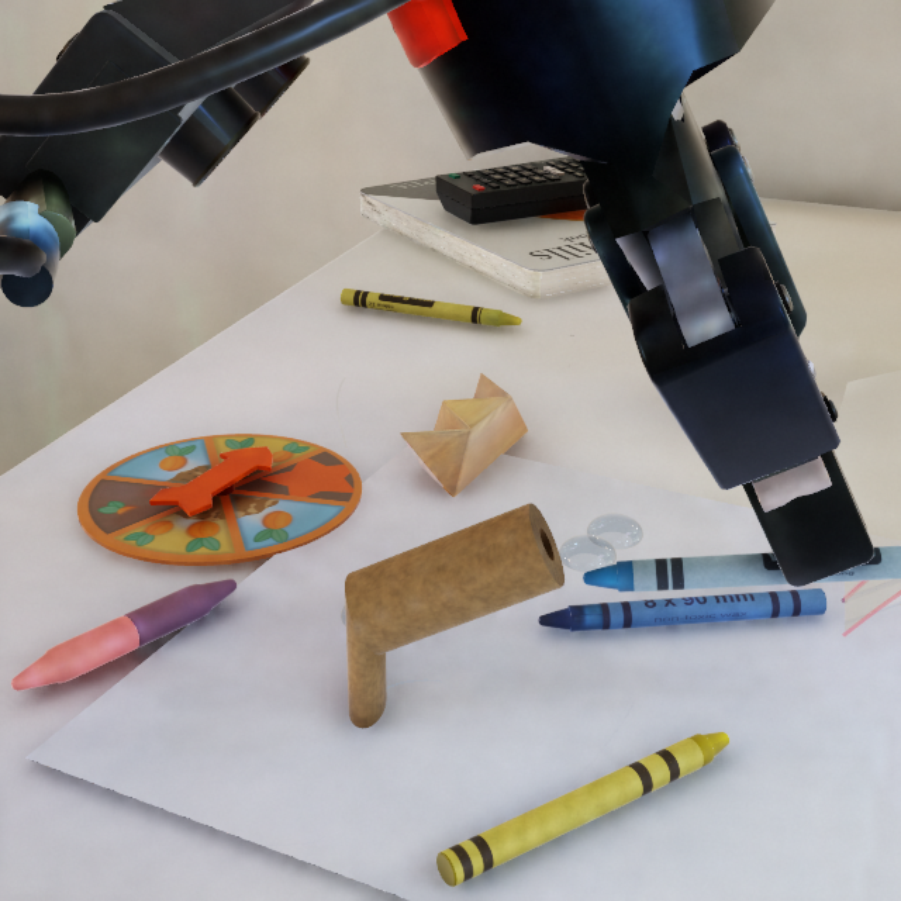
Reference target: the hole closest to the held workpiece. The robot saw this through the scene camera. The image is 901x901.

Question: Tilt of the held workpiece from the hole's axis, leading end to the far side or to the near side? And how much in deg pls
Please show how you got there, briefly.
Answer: If it were straight, the held workpiece would be seen about 79° from end-on
It's seen about 88° from end-on
Its rear end leans 88 - 79 = 9° to the far side, so its leading end points to the near side
Answer: near side, 9°
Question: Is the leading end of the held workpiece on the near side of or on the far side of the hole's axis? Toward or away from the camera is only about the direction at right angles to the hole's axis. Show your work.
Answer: Leading end at (582, 578), hole at (546, 544)
Gap along the axis ≈ 4.8 mm
Pushed straight in, it lands at (565, 585)
Its miss has a component of 2.8 px to the far side
Scale that way ≈ 0.81 px/mm
Offset = 2.8 / 0.81 = 3.5 mm
Answer: far side
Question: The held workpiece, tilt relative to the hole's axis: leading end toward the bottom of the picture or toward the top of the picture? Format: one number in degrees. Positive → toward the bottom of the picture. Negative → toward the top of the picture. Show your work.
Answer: Leading end at (582, 578)
50 mm back along its center line: (786, 568)
If it were straight, that would be at (773, 507)
The difference has a component of 62.0 px toward the bottom of the picture
At about 4.13 px/mm, that's 62.0 / 4.13 = 15.0 mm
Its rear end leans asin(15.0 / 50) = 17° that way, so its leading end points toward the top of the picture
Answer: -17
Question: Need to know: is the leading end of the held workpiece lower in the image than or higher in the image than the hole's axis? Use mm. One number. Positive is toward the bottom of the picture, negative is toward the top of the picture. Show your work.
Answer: Leading end at (582, 578), hole at (546, 544)
Gap along the axis ≈ 4.8 mm
Pushed straight in, it lands at (565, 585)
Its miss has a component of 44.4 px toward the bottom of the picture
Scale that way ≈ 4.01 px/mm
Offset = 44.4 / 4.01 = 11.1 mm
Answer: 11.1
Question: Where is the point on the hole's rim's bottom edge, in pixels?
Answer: (553, 561)
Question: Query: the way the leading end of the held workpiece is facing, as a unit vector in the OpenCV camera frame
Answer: [-0.99, 0.06, 0.12]
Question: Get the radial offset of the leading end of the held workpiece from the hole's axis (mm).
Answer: 11.6 mm
